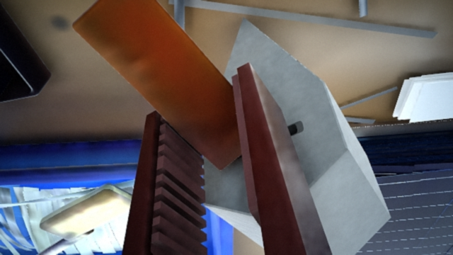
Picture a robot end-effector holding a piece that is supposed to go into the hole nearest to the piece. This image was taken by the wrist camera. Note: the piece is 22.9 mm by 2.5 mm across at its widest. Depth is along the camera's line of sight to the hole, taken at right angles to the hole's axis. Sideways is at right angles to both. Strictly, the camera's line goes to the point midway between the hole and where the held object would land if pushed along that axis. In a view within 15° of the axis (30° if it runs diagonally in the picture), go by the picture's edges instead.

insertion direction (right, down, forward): [0.53, 0.55, 0.65]
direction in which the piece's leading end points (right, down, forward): [0.54, 0.55, 0.64]
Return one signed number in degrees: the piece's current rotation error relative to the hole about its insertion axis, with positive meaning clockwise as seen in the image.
-21
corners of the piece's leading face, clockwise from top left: [218, 167], [271, 125], [274, 129], [221, 172]
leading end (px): [246, 148]
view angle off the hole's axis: 44°
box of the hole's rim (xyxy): [231, 123, 298, 160]
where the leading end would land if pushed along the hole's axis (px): [248, 150]
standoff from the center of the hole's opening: 1.3 mm
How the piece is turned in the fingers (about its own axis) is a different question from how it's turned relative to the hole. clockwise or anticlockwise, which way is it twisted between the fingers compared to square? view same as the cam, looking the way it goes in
anticlockwise
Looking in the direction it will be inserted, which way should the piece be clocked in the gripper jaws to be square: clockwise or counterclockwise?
Clockwise
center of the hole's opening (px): [263, 142]
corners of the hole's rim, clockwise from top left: [231, 151], [295, 123], [298, 132], [232, 160]
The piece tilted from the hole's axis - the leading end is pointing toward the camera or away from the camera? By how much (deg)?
1° toward
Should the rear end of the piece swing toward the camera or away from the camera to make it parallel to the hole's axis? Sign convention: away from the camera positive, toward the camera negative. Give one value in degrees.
-1
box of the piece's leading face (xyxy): [218, 125, 274, 172]
